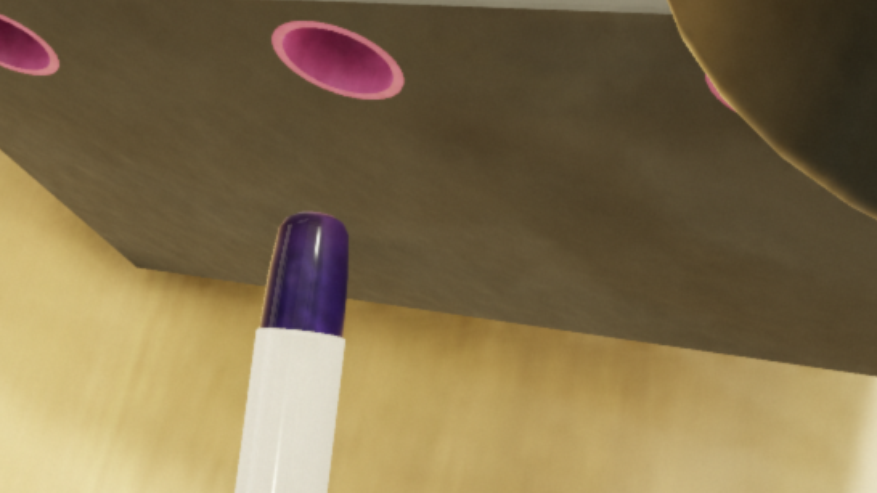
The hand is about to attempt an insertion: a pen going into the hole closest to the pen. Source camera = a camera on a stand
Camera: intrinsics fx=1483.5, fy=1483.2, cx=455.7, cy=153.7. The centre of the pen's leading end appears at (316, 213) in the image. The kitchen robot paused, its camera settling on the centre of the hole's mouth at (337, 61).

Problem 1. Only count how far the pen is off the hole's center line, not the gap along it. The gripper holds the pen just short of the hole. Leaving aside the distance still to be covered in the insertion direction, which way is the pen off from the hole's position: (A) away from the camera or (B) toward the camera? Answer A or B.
A
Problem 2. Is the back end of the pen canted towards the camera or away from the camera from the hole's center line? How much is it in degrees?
11 deg away
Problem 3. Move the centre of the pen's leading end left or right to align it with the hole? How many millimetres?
4.4 mm left
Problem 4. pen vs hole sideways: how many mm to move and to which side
4.4 mm, left
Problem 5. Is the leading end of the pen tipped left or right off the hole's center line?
left
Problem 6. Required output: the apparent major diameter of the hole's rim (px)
118
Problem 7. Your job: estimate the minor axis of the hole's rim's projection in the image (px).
53
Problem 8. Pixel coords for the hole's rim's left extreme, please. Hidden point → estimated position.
(282, 39)
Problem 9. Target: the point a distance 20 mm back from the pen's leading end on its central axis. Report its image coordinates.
(294, 382)
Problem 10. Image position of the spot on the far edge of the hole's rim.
(328, 85)
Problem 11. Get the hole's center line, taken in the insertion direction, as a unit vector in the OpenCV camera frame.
[0.30, -0.85, 0.43]
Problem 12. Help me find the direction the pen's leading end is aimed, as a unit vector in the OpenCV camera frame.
[0.11, -0.97, 0.22]
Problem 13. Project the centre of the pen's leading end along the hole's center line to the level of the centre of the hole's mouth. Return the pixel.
(367, 83)
